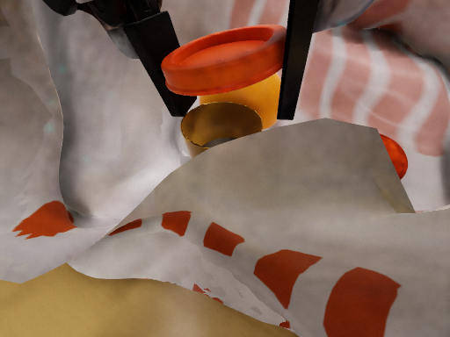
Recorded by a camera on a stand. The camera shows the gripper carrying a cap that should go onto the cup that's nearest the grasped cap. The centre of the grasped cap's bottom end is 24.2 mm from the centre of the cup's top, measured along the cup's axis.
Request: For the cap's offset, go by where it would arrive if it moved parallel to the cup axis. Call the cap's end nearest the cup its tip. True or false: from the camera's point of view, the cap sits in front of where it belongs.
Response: False
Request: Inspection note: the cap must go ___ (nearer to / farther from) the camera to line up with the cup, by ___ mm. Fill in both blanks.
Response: Nearer to, 4.1 mm
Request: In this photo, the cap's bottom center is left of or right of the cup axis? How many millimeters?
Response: Right, 2.4 mm
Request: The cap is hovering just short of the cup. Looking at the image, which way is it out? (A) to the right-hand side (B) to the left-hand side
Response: A
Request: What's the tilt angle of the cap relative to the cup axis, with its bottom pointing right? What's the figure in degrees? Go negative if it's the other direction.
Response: 10
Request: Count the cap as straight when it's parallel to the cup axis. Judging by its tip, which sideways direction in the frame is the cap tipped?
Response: Right
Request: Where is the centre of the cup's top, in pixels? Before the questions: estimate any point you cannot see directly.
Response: [221, 121]
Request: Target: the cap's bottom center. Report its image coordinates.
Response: [223, 66]
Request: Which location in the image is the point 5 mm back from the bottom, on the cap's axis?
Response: [221, 52]
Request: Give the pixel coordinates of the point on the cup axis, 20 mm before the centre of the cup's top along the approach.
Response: [219, 81]
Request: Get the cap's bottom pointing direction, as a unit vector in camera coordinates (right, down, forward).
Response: [0.21, 0.60, 0.77]
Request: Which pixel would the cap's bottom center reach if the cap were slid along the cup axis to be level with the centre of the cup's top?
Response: [225, 116]
